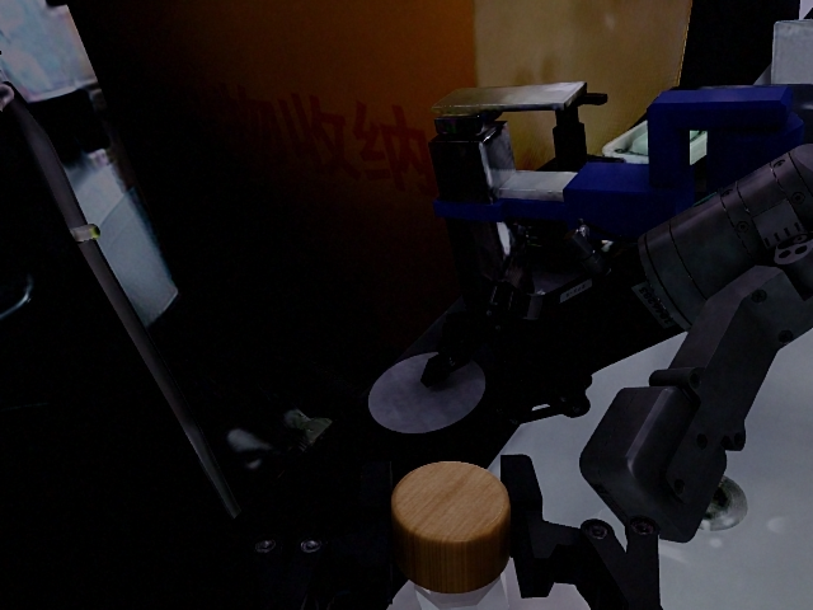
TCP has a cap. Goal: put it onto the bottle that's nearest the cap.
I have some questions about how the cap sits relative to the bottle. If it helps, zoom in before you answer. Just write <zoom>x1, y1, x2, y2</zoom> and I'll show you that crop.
<zoom>380, 410, 580, 610</zoom>
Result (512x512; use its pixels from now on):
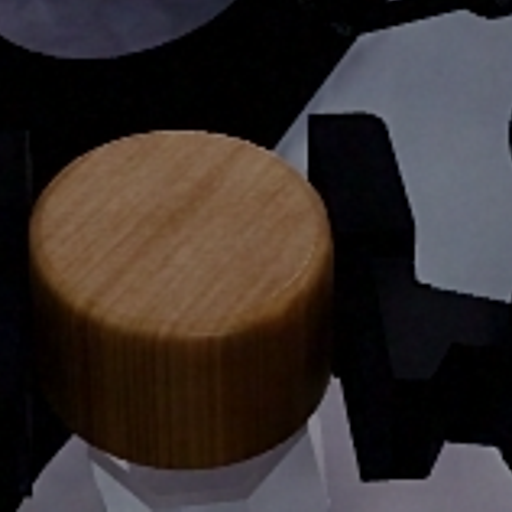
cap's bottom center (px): (182, 352)
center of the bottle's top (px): (195, 401)
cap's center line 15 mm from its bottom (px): (178, 234)
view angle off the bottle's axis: 36°
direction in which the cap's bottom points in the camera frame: [0.05, 0.91, 0.41]
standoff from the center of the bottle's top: 8 mm
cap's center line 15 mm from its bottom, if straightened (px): (151, 254)
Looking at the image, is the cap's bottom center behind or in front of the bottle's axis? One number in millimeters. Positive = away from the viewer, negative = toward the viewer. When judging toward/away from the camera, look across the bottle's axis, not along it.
0
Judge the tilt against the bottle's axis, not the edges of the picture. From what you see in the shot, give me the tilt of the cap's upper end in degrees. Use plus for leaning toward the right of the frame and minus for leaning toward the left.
12°
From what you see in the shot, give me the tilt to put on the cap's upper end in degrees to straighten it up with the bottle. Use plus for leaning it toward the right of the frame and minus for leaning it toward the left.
-12°
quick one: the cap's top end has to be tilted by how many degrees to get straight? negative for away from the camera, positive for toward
+6°
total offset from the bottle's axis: 0 mm
